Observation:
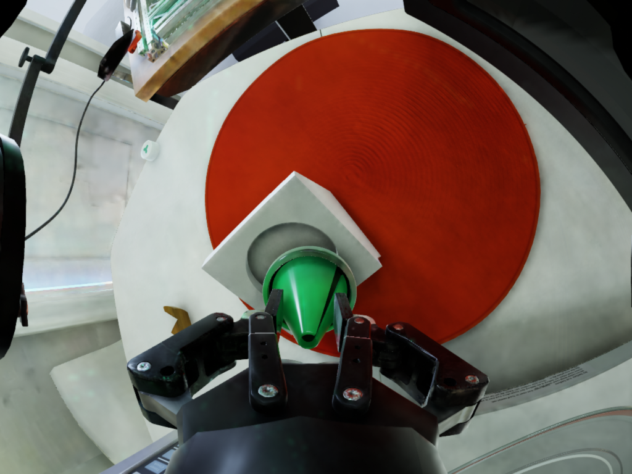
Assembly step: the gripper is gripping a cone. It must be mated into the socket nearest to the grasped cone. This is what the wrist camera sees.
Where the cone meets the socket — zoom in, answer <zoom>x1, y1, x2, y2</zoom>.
<zoom>210, 180, 450, 420</zoom>
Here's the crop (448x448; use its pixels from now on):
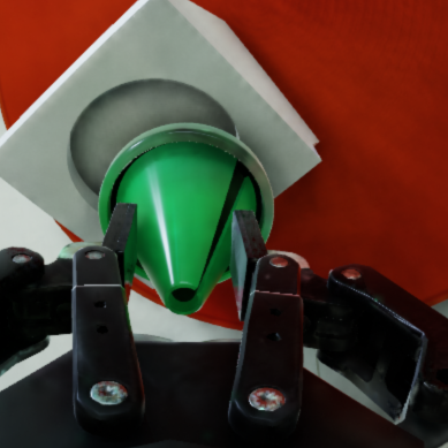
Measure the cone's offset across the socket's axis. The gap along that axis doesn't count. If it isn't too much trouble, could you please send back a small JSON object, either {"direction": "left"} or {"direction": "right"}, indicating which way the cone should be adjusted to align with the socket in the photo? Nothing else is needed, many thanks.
{"direction": "left"}
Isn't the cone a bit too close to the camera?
No
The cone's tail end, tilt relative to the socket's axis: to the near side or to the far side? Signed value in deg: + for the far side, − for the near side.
-12
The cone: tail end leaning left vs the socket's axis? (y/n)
yes
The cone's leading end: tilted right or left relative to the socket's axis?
right
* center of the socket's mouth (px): [154, 160]
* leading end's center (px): [186, 204]
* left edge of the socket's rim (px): [67, 167]
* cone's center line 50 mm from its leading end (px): [184, 267]
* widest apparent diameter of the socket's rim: 174 px
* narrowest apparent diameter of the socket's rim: 149 px
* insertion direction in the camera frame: [-0.10, -0.42, 0.90]
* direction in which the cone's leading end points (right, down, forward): [-0.01, -0.23, 0.97]
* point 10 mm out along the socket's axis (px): [154, 173]
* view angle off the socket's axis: 31 deg
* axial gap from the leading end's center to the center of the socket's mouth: 8.7 mm
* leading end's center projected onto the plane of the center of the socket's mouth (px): [184, 192]
